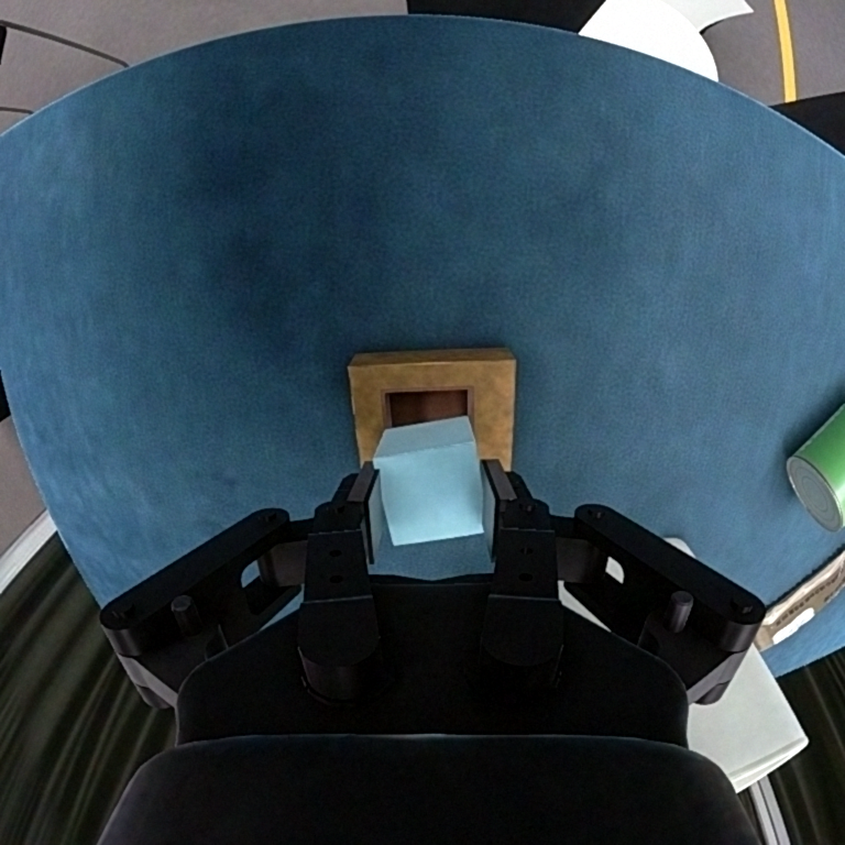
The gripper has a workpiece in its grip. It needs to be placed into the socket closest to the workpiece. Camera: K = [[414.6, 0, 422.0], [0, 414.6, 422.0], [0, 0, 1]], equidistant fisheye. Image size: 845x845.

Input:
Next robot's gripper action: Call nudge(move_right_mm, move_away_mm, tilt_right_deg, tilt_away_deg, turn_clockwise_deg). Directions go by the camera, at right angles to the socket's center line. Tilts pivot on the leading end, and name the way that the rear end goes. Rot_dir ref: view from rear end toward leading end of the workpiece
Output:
nudge(-1.8, -8.1, 1, 11, 8)
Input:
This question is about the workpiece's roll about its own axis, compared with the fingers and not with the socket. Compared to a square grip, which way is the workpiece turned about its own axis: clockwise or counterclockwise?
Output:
Counterclockwise
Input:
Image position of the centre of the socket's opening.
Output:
[429, 429]
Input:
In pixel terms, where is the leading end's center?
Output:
[433, 461]
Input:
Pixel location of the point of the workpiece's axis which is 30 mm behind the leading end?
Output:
[432, 489]
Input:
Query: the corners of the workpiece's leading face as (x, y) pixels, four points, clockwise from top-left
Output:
[384, 429], [467, 415], [479, 491], [400, 503]
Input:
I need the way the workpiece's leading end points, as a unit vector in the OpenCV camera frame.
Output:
[0.03, -0.26, 0.97]
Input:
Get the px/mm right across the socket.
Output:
2.2
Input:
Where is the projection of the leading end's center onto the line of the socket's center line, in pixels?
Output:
[428, 444]
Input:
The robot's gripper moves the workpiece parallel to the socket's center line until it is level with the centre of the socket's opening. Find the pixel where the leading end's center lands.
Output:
[433, 445]
